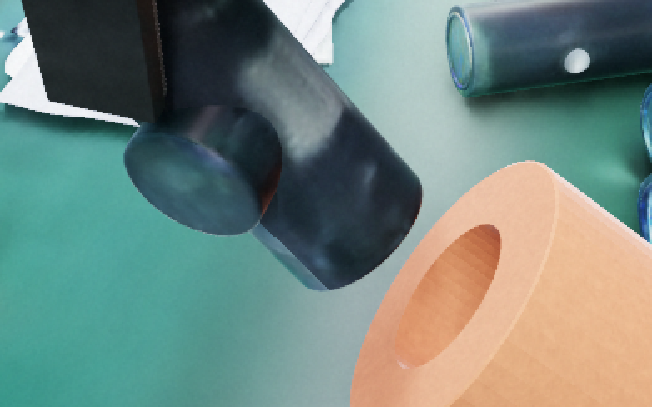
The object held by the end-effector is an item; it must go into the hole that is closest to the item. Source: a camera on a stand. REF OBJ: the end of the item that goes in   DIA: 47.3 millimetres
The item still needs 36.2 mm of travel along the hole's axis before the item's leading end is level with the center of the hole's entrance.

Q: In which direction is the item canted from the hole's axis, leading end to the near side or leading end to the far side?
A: Far side
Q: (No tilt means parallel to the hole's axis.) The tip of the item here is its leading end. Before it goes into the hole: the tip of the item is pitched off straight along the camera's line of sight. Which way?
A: Away from the lens
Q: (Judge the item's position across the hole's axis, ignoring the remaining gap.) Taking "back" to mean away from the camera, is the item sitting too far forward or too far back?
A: too far forward
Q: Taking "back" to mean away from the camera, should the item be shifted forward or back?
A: back
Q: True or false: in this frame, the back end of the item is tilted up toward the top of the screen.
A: True
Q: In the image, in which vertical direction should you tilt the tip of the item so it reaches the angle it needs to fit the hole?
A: Up
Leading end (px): (361, 231)
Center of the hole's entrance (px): (446, 294)
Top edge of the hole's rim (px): (492, 224)
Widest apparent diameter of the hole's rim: 168 px
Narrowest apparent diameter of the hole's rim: 63 px
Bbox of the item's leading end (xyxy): [301, 172, 425, 294]
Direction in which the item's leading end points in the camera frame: [0.59, 0.68, 0.43]
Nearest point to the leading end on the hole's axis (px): (355, 231)
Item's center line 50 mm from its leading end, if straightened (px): (225, 137)
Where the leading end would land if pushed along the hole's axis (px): (454, 294)
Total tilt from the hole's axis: 17°
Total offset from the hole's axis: 0.55 cm
